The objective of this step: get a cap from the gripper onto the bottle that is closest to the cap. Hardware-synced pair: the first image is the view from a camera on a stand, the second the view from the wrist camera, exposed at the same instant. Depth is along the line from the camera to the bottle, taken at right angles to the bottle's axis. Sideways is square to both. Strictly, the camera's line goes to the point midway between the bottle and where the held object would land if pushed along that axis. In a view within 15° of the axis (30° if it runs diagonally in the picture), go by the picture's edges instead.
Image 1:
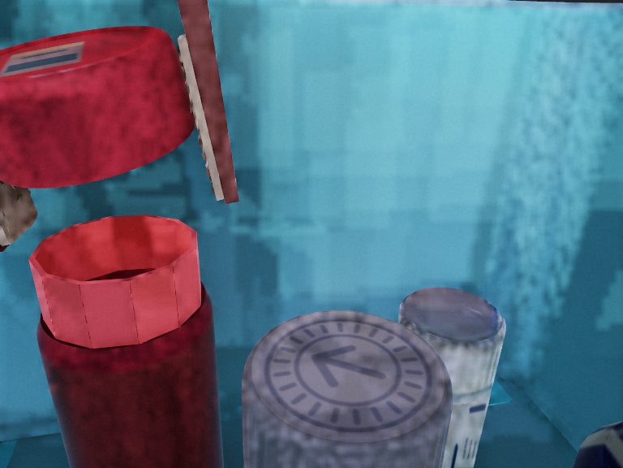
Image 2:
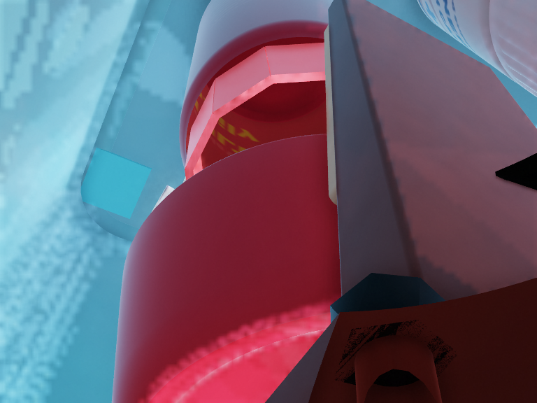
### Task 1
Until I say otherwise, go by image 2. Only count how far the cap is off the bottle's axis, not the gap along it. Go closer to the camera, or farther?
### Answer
Farther.
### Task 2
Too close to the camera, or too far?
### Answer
Too close.
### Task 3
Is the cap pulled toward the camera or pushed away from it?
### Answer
pulled
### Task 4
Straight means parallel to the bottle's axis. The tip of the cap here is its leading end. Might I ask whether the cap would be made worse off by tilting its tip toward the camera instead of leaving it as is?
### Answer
Yes
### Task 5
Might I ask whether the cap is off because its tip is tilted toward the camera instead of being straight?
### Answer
Yes
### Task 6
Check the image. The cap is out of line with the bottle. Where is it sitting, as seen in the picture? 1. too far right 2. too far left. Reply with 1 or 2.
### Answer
2
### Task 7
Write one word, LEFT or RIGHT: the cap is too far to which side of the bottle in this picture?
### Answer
LEFT
